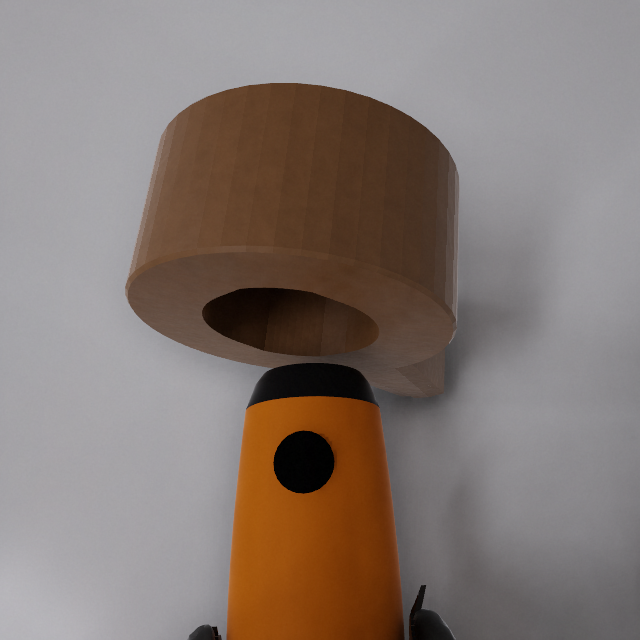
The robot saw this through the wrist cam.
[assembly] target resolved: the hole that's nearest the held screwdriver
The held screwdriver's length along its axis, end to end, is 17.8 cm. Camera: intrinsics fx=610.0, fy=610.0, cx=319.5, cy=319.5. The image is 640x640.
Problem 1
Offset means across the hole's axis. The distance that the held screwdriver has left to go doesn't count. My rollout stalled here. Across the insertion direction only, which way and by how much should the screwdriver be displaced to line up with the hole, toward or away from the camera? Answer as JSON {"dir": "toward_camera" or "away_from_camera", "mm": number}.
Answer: {"dir": "toward_camera", "mm": 10.9}
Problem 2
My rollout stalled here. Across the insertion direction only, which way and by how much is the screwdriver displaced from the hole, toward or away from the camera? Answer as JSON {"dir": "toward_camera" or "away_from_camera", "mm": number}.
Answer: {"dir": "away_from_camera", "mm": 10.9}
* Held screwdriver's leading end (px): [312, 375]
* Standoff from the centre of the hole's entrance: 4.4 mm
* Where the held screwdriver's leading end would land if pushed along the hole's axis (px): [314, 351]
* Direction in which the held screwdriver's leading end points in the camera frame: [-0.02, -0.93, 0.36]
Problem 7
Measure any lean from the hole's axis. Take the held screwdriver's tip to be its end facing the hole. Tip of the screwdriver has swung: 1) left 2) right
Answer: 1
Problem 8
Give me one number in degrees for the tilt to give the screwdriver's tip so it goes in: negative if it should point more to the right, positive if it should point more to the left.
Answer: -7°
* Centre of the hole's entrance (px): [290, 326]
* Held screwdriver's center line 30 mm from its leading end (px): [314, 565]
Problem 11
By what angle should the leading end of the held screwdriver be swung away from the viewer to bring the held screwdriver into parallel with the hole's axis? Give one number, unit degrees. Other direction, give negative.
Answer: 0
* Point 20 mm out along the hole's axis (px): [274, 456]
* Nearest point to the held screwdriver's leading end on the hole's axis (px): [287, 353]
